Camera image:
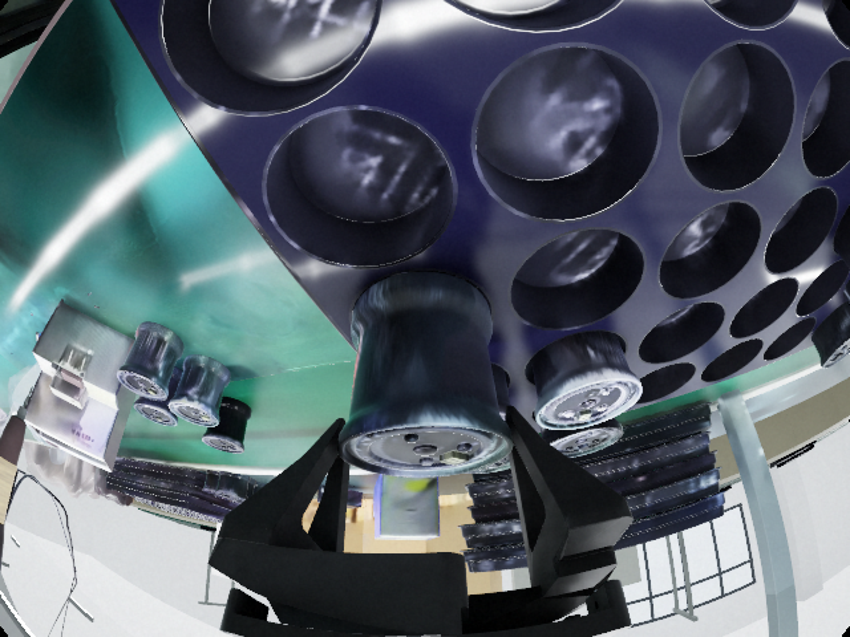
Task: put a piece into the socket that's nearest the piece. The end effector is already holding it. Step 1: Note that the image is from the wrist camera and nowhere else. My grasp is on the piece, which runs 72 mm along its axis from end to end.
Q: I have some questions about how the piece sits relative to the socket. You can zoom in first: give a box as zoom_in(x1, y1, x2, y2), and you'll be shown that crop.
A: zoom_in(230, 210, 540, 520)
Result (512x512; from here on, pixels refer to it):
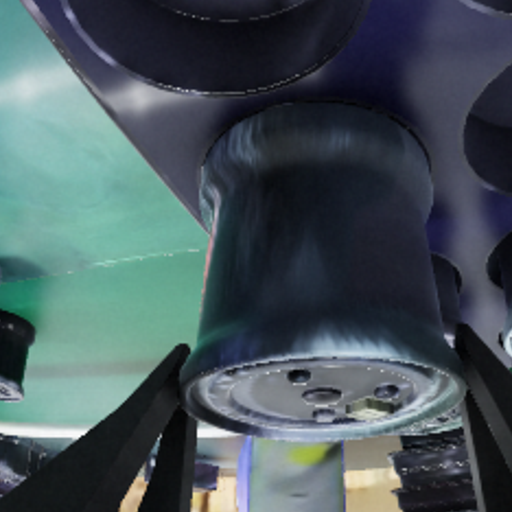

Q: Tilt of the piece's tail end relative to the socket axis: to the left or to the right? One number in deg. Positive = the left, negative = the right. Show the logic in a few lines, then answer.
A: Leading end at (315, 182)
50 mm back along its center line: (320, 328)
If it were straight, that would be at (318, 328)
The difference has a component of 2.0 px to the right
At about 3.77 px/mm, that's 2.0 / 3.77 = 0.5 mm
Its tail end leans asin(0.5 / 50) = 1° that way, so its leading end points to the left
Answer: -1

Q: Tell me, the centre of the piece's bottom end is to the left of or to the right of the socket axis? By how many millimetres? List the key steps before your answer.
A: Leading end at (315, 182), socket at (316, 182)
Gap along the axis ≈ 2.4 mm
Pushed straight in, it lands at (315, 176)
Its miss has a component of 0.9 px to the left
Scale that way ≈ 3.15 px/mm
Offset = 0.9 / 3.15 = 0.3 mm
Answer: left, 0.3 mm

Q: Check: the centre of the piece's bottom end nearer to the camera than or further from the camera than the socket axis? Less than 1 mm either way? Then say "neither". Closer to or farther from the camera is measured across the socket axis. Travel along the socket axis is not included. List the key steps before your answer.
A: Leading end at (315, 182), socket at (316, 182)
Gap along the axis ≈ 2.4 mm
Pushed straight in, it lands at (315, 176)
Its miss has a component of 6.5 px nearer to the camera
Scale that way ≈ 2.0 px/mm
Offset = 6.5 / 2.0 = 3.2 mm
Answer: nearer

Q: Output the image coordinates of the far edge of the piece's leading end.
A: (316, 243)

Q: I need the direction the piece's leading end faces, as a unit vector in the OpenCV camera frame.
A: [-0.03, -0.77, 0.63]

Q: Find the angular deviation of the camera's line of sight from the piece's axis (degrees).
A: 51 degrees

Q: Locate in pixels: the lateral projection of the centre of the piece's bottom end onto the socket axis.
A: (316, 188)

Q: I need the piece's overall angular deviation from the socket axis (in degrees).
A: 1 degree
